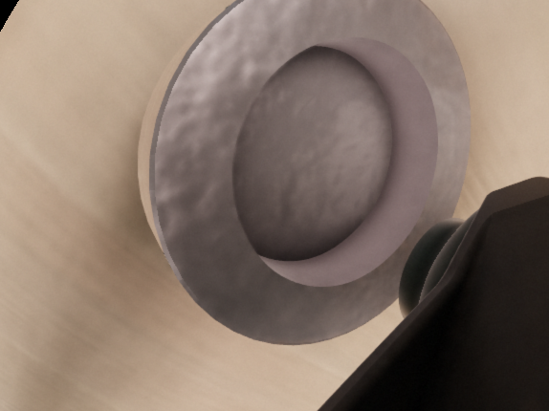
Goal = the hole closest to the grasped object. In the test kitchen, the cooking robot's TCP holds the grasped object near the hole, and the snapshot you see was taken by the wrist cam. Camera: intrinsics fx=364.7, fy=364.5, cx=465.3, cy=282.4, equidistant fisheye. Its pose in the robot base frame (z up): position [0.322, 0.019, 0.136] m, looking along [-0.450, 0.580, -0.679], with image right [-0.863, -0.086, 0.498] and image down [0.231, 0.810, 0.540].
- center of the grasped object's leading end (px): (441, 274)
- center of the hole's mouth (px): (355, 166)
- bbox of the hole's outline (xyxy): [232, 37, 437, 286]
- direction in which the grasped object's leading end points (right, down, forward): [-0.79, -0.37, 0.48]
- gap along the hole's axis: 17 mm
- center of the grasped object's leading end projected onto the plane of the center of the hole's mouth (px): (399, 255)
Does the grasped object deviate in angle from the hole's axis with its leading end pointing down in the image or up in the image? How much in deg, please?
up, 0.6 deg
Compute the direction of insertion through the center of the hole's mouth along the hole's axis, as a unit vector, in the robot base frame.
[0.40, 0.05, -0.92]
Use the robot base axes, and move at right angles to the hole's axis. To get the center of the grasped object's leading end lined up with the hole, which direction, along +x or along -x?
+x
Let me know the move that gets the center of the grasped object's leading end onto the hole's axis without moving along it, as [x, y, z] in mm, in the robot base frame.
[13.6, -32.2, 4.1]
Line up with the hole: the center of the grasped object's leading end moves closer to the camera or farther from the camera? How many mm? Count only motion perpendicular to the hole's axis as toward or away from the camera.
closer, 30 mm
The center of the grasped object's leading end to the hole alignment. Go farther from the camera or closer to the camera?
closer
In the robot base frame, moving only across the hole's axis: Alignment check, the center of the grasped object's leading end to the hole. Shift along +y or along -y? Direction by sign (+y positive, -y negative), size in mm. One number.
-32
